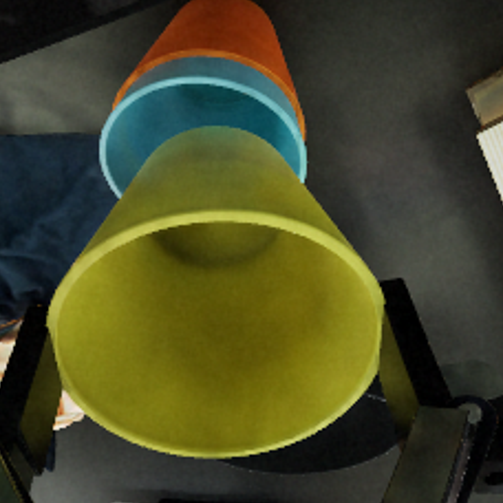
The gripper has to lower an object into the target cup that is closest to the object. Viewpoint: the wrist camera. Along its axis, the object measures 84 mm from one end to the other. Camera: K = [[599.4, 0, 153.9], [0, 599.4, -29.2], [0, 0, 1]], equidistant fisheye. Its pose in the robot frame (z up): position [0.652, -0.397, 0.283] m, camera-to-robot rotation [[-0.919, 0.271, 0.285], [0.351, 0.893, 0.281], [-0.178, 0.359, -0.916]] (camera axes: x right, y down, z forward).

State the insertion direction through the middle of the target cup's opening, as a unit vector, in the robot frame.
[0.00, 0.00, -1.00]

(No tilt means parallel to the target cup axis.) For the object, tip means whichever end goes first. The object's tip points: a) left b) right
a

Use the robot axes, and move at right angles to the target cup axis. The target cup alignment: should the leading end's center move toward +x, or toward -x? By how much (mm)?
6.6 mm +x

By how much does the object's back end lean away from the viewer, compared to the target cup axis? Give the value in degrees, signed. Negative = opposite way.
-16

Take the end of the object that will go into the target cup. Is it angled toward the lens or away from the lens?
Away from the lens

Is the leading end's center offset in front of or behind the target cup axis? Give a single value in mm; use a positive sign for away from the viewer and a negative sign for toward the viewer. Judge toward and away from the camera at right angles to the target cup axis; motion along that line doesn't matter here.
-1.1

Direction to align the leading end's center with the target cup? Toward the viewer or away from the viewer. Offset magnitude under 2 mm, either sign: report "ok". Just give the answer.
ok

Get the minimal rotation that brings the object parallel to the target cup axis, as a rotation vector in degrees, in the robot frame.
[-13, 10, 0]

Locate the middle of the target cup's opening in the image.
(201, 166)

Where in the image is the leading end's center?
(214, 197)

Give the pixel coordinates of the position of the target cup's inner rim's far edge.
(190, 233)

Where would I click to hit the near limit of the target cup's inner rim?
(213, 84)

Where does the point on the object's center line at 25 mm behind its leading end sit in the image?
(215, 233)

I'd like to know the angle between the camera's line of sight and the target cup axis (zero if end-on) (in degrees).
40

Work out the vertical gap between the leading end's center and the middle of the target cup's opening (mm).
17.3

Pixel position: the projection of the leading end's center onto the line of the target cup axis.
(195, 197)

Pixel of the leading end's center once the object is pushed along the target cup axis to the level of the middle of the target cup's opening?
(219, 166)

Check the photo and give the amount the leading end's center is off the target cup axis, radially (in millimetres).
6.8
